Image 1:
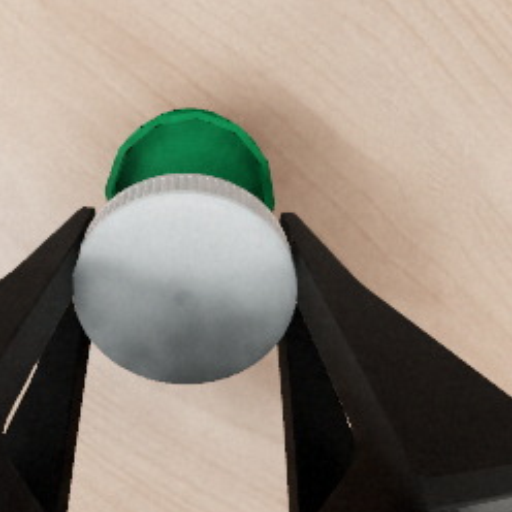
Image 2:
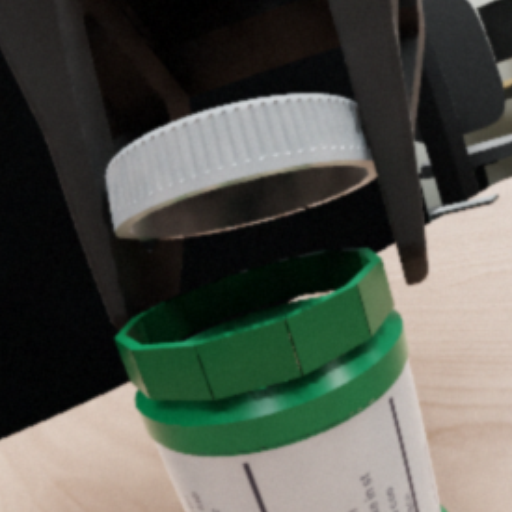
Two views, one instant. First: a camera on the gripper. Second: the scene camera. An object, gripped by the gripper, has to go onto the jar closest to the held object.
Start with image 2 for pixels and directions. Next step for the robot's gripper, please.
Swing the object's back end 4 degrees left and 12 degrees toward the camera, pivoting on its leading end. Shift the object 4.1 mm left and 12.8 mm toward the camera. Then slide it straight on.
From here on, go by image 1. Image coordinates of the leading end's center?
(185, 274)
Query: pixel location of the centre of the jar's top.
(189, 198)
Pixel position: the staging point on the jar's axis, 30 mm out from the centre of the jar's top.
(191, 227)
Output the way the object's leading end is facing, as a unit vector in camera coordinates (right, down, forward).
[0.03, -0.30, 0.95]
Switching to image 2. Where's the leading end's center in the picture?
(250, 206)
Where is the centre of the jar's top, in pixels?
(246, 291)
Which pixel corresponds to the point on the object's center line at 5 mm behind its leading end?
(242, 174)
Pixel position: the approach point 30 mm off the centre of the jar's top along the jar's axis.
(174, 68)
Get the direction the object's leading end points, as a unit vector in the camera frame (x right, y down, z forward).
[0.23, 0.96, -0.18]
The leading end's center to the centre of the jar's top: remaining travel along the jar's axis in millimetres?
9.7 mm
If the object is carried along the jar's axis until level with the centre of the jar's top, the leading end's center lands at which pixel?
(269, 266)
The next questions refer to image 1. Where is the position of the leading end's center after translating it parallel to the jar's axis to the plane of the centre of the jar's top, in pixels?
(185, 261)
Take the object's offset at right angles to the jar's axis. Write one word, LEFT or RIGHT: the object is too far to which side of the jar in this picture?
LEFT
